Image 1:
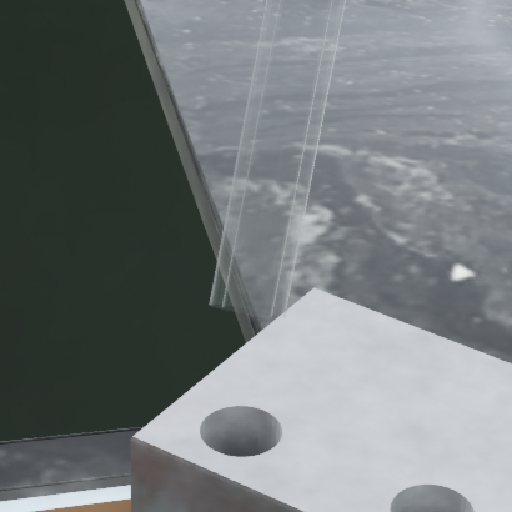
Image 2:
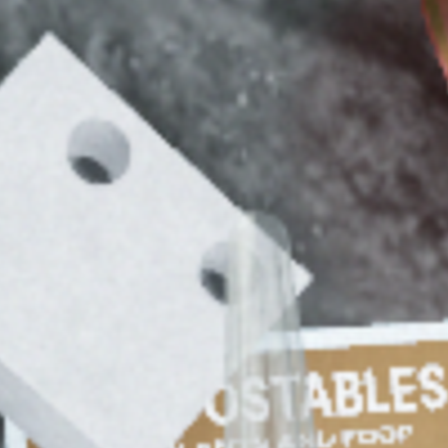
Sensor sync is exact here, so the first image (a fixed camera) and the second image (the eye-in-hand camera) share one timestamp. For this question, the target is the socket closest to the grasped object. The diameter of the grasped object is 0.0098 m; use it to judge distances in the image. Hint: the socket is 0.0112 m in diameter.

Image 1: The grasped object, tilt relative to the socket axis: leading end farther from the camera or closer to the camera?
closer

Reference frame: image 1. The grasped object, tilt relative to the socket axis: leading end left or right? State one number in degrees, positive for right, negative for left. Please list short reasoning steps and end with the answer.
Leading end at x=247, y=311
30 mm back along its center line: x=290, y=84
If it were straight, that would be at x=256, y=101
The difference has a component of 34.1 px right
At about 8.18 px/mm, that's 34.1 / 8.18 = 4.2 mm
Its top leans asin(4.2 / 30) = 8° that way, so its leading end points left
Answer: -8

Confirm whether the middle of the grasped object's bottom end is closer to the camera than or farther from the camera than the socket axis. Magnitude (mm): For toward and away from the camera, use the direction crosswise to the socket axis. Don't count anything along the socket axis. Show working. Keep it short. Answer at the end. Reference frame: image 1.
Image 1: leading end at x=247, y=311, socket at x=241, y=430
Image 2: leading end at x=257, y=243, socket at x=230, y=272
Let g be the gap along the axis, d the offset away from image 1's camera, and s the offset to the right in image 1
s ≈ 0.0 mm
In image 1 it looks 15.5 mm out along the axis: 0.78 g + 0.62 d = 15.5
In image 2 it looks 6.3 mm out along the axis: 0.33 g - 0.78 d - 0.53 s = 6.3
Solving: g = 19.7 mm, d = 0.2 mm
Answer: 0.2 mm farther
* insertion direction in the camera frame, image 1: [-0.14, 0.82, 0.55]
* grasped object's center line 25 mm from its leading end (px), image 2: x=260, y=281
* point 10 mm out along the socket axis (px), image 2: x=244, y=257
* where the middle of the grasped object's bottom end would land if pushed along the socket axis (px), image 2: x=230, y=273
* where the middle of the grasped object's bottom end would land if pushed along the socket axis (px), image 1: x=241, y=429
